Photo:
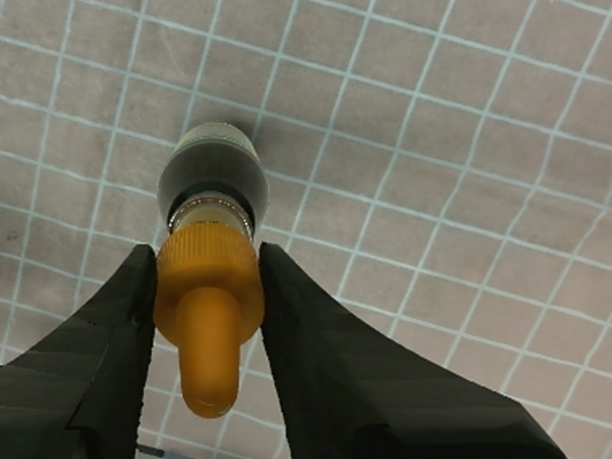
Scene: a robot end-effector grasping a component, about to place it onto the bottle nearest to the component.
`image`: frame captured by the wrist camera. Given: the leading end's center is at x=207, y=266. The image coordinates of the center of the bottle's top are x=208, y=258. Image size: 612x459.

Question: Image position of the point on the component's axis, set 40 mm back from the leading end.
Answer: x=211, y=383

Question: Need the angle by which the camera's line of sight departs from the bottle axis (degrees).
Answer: 26 degrees

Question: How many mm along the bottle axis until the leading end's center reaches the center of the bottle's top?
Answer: 4.8 mm

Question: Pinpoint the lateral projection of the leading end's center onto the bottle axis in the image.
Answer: x=207, y=265

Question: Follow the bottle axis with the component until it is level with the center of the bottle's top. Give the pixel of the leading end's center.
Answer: x=207, y=259

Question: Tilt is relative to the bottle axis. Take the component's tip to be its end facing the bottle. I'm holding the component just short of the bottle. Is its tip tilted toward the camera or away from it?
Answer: Toward the camera.

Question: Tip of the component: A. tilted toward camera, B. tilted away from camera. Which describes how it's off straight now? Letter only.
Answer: A

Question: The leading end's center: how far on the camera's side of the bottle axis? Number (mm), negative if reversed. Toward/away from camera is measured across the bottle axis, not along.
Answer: -0.2

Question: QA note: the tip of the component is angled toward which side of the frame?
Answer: Left

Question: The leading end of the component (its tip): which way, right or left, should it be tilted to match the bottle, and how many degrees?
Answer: Right, 4°
